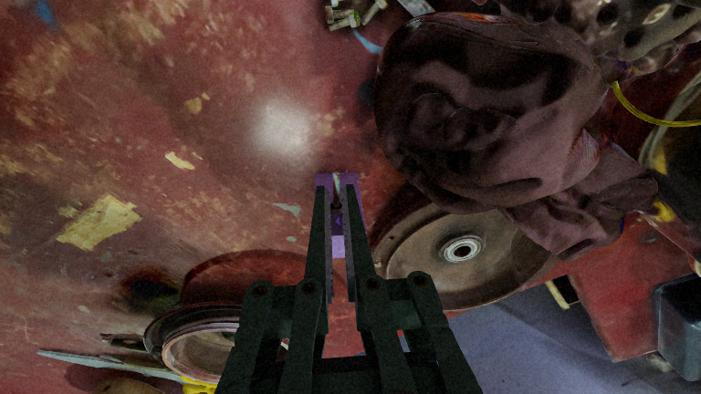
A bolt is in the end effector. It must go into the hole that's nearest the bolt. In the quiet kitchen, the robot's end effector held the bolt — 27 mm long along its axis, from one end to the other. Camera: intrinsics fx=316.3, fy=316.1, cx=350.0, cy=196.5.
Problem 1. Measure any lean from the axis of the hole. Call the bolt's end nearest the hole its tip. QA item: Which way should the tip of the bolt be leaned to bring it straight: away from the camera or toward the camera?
The tip should be leaned 7° away from the camera.

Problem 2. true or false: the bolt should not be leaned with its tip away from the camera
false

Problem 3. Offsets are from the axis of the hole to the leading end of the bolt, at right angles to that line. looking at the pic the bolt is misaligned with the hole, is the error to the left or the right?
to the left

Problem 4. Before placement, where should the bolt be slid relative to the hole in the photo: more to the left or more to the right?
It should be slid more to the right.

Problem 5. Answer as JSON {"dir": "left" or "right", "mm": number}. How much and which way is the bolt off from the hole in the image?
{"dir": "left", "mm": 4}

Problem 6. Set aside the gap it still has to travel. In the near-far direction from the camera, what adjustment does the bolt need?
Move it farther from the camera.

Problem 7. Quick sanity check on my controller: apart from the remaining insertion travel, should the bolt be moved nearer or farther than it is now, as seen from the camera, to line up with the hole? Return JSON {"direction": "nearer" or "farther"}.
{"direction": "farther"}
